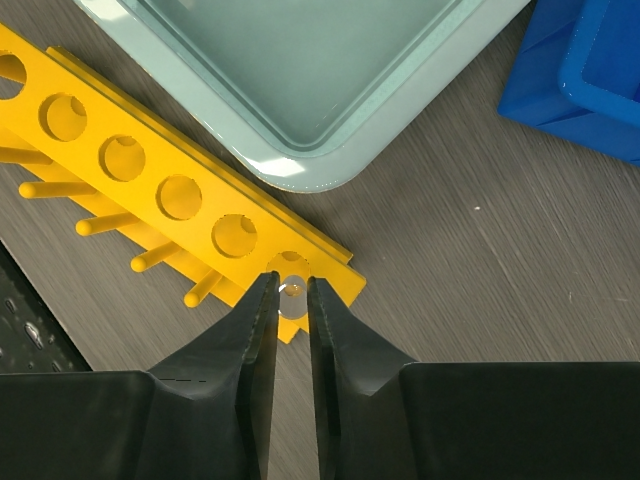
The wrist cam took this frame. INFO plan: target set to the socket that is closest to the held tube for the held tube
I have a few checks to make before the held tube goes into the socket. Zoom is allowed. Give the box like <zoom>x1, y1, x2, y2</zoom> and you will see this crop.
<zoom>220, 200, 340, 320</zoom>
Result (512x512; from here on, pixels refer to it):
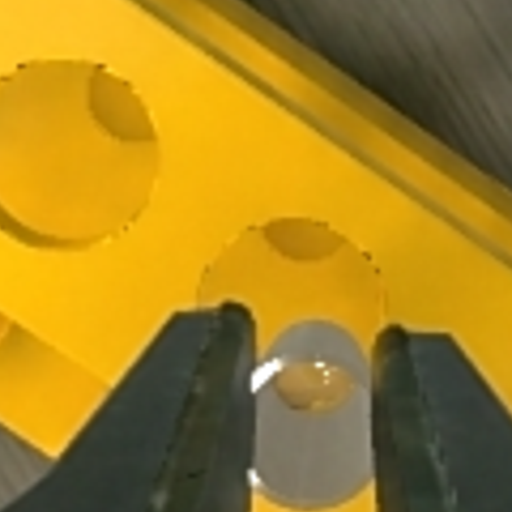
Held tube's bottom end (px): (315, 367)
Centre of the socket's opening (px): (292, 313)
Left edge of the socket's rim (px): (197, 314)
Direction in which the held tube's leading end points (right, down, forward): [-0.05, 0.04, 1.00]
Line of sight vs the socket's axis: 12°
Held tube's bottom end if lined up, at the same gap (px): (291, 320)
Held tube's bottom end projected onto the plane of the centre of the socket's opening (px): (316, 360)
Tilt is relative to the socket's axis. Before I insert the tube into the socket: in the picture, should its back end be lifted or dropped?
Dropped
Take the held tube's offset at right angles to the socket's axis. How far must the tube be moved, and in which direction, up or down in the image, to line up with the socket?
5.6 mm up
